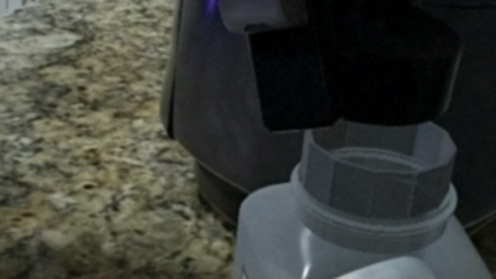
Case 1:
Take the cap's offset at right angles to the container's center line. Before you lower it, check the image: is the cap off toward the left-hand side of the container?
Yes
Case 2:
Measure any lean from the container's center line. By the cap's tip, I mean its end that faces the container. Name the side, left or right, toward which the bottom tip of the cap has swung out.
left
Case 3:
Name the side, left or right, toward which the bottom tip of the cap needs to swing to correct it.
right
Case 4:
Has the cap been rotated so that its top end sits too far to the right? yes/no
yes
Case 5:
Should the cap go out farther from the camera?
Yes
